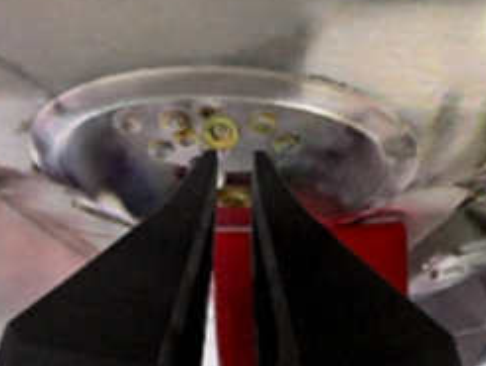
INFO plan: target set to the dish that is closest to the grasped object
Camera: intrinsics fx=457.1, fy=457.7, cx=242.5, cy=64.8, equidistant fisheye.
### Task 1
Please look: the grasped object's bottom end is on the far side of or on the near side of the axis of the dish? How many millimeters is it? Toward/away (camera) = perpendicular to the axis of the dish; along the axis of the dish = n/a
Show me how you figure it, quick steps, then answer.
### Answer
Leading end at [234, 191], dish at [222, 188]
Gap along the axis ≈ 2.8 mm
Pushed straight in, it lands at [235, 182]
Its miss has a component of 6.5 px to the near side
Scale that way ≈ 1.31 px/mm
Offset = 6.5 / 1.31 = 5.0 mm
So: Near side, 5.0 mm
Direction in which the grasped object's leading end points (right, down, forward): [0.02, -0.81, 0.59]
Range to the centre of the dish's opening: 13.3 cm
